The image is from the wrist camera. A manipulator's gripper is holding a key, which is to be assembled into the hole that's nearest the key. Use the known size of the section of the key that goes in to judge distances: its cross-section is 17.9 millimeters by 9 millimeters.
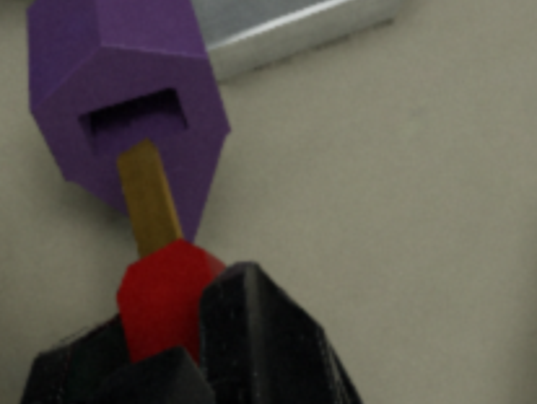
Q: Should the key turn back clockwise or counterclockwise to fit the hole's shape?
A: clockwise

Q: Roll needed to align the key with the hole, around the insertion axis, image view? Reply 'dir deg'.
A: cw 19

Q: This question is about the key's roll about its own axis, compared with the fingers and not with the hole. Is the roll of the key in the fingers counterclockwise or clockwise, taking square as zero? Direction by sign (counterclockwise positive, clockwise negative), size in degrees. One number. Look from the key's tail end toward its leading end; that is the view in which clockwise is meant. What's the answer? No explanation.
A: 8

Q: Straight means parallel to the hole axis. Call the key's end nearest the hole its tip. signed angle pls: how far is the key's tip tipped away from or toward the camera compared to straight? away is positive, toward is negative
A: -7°

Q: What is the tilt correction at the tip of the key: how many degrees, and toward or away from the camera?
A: 7° away from the camera

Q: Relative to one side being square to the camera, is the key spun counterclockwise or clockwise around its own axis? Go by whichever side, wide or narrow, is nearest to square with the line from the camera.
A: Counterclockwise

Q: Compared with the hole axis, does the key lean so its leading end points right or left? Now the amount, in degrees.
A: 3° left

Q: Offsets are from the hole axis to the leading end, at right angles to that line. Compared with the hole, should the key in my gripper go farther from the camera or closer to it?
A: It should go farther from the camera.
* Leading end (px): [134, 147]
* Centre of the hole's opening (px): [133, 123]
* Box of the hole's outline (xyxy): [75, 86, 189, 158]
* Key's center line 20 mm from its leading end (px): [154, 223]
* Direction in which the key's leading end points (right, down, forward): [-0.24, -0.64, 0.73]
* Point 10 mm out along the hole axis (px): [139, 153]
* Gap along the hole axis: 15.1 mm
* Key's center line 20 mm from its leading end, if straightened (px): [147, 217]
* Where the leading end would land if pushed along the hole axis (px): [126, 102]
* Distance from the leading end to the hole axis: 6.7 mm
